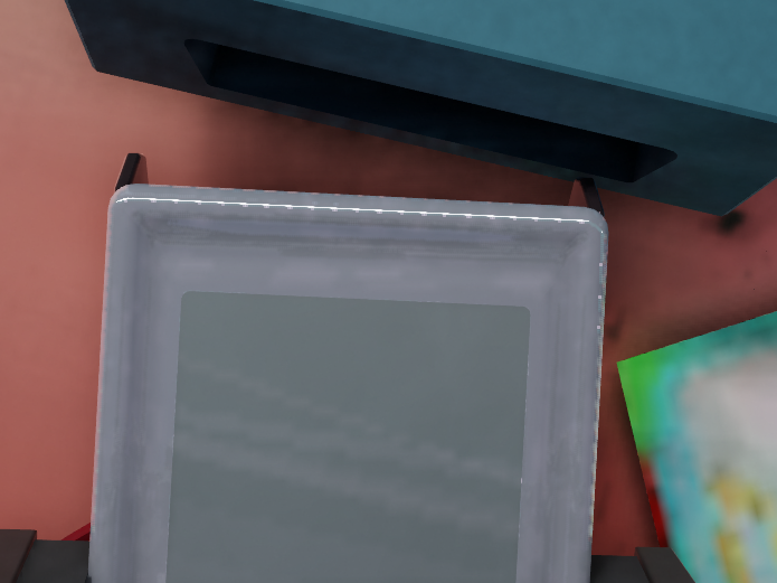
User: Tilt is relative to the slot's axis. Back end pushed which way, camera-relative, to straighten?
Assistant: Toward the camera.
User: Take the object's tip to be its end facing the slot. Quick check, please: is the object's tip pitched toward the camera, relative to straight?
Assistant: Yes
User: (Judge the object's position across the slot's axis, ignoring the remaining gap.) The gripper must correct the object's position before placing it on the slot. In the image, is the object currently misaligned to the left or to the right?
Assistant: To the left
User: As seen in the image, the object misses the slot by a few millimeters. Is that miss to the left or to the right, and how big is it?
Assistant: To the left, 6.2 mm
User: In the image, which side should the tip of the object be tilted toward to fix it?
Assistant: Right
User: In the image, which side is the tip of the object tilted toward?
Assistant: Left
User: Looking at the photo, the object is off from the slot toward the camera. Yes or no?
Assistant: No
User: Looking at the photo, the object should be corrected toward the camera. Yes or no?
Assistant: Yes
